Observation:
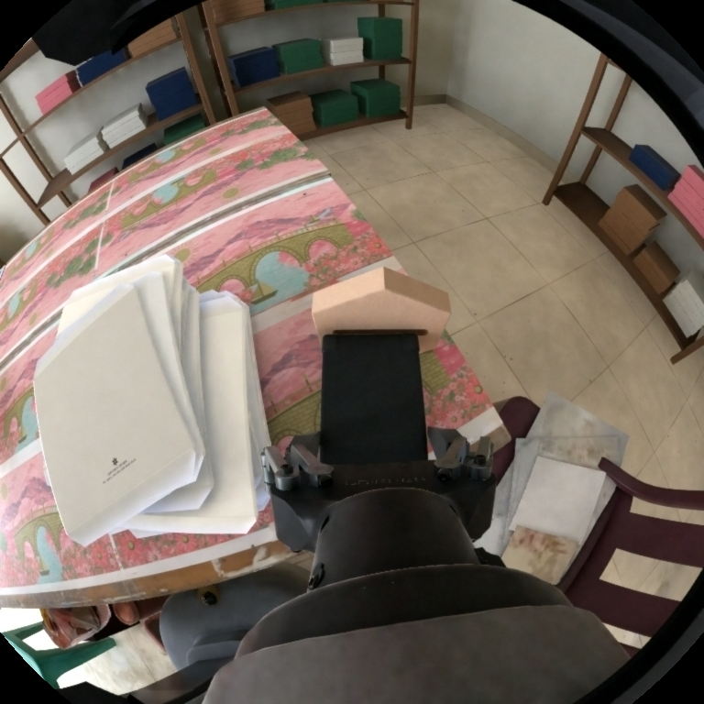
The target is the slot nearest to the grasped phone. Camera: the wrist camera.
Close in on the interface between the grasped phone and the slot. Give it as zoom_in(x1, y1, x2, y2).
zoom_in(260, 260, 490, 490)
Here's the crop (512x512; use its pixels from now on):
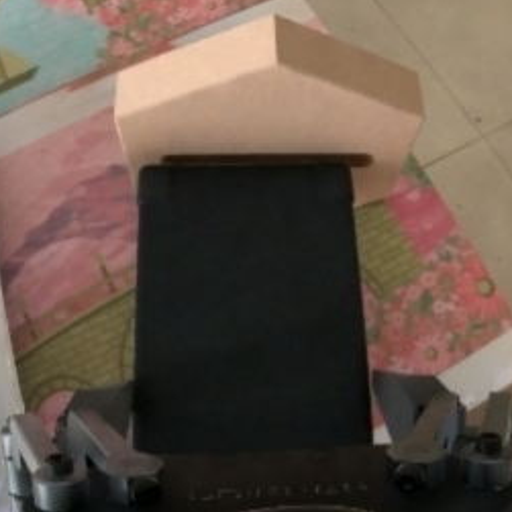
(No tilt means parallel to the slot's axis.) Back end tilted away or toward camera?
toward
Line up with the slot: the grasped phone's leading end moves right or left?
Right
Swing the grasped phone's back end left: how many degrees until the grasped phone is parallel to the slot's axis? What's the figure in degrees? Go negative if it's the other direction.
1
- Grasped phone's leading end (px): (244, 164)
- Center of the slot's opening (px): (267, 160)
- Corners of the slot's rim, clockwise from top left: (158, 154), (376, 153), (371, 167), (161, 168)
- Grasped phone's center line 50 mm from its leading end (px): (249, 289)
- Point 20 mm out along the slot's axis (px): (269, 208)
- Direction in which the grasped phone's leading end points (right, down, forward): [-0.01, -0.89, 0.45]
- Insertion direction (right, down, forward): [0.01, -0.91, 0.42]
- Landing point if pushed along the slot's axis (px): (244, 160)
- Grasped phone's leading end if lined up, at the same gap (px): (268, 164)
